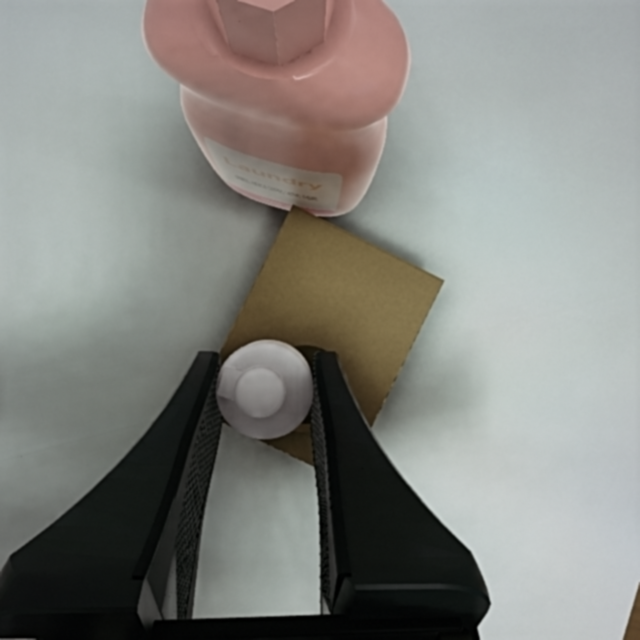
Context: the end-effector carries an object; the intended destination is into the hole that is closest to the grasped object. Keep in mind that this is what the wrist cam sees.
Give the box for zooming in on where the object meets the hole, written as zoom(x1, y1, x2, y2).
zoom(140, 240, 420, 520)
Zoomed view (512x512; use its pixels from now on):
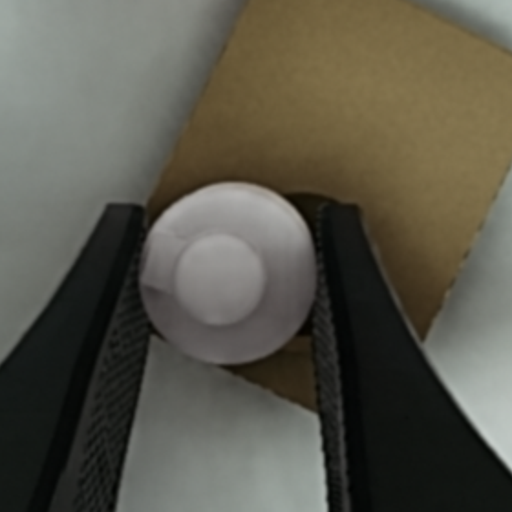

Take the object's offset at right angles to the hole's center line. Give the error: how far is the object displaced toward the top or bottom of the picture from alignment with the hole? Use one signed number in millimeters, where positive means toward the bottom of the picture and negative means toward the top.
-3 mm

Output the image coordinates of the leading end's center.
(234, 262)

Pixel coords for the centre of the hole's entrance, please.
(301, 272)

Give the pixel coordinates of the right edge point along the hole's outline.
(381, 271)

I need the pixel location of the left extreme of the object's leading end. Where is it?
(153, 263)

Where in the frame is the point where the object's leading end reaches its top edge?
(234, 182)

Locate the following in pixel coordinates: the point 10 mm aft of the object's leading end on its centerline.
(229, 272)

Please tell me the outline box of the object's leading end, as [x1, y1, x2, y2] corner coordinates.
[154, 182, 314, 343]

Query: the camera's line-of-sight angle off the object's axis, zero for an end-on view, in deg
9

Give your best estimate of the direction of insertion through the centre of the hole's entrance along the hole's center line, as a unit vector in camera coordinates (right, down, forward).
[-0.03, -0.02, 1.00]

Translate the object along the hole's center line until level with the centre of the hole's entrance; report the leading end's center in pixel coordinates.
(239, 254)
